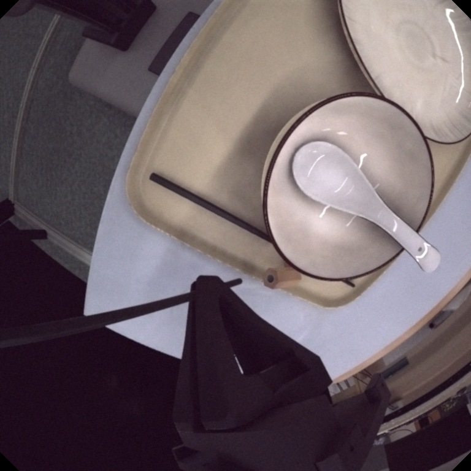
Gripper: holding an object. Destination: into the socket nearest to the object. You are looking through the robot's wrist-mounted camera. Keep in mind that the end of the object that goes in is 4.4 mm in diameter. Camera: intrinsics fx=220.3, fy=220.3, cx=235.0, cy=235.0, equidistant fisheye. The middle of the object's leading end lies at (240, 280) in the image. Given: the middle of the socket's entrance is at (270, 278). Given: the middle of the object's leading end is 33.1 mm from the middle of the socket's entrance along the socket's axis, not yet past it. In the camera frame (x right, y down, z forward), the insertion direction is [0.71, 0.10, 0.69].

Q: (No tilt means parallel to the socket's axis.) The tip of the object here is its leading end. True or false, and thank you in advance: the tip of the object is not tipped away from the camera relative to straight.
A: False
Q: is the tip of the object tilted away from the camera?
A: yes
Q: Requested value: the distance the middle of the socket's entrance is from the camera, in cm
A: 17.2 cm
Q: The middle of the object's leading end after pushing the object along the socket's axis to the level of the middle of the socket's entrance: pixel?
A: (270, 278)
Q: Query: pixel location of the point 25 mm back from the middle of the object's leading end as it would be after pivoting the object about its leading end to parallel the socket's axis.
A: (210, 282)
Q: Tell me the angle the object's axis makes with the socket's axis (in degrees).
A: 11.4 degrees
